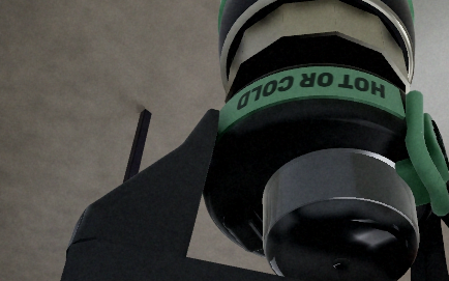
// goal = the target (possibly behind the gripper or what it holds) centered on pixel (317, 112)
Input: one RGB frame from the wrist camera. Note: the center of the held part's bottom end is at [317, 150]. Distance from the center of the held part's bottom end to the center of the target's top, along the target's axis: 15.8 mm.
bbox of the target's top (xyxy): [226, 32, 410, 175]
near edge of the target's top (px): [315, 31]
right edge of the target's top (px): [410, 108]
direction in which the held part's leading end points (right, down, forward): [0.02, -0.70, 0.71]
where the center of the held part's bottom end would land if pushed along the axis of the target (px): [316, 120]
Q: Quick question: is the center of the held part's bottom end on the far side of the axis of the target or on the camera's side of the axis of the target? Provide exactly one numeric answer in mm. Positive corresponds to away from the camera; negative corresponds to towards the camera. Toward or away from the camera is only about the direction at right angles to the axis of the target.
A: 3.8
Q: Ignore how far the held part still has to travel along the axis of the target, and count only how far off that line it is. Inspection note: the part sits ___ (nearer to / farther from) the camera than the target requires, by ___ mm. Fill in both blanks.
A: Farther from, 3.8 mm
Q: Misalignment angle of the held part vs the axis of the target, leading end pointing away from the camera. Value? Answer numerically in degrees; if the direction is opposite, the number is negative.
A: 0
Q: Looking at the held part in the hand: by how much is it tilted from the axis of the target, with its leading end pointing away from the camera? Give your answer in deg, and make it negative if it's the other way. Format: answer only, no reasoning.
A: 0
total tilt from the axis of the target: 0°
